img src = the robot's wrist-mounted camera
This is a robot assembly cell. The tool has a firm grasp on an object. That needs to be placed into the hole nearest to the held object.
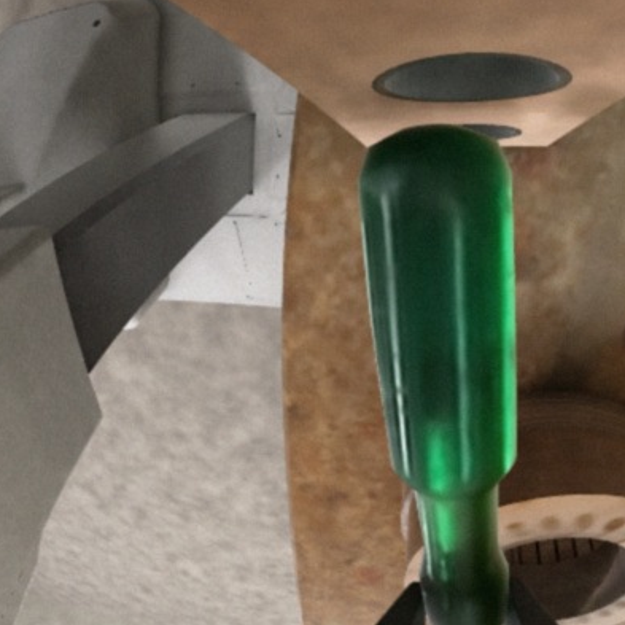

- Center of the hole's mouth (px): (472, 81)
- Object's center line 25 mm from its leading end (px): (440, 279)
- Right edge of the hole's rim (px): (558, 82)
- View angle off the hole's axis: 75°
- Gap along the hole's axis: 0.006 m
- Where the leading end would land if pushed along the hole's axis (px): (429, 91)
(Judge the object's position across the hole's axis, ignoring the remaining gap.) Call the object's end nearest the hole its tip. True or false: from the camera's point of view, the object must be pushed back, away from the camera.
False
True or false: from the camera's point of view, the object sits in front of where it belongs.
False
